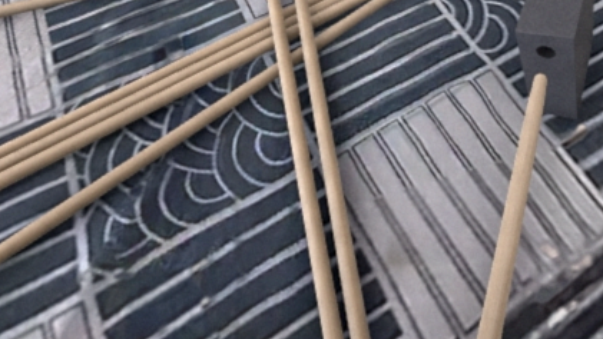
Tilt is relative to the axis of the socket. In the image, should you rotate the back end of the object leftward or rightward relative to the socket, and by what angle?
Leftward, 3°
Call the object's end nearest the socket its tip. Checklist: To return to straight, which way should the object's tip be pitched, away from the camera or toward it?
The tip should be pitched 2° toward the camera.
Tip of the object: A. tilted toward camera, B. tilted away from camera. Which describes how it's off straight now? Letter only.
B
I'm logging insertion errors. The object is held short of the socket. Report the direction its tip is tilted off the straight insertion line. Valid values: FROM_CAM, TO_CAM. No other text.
FROM_CAM
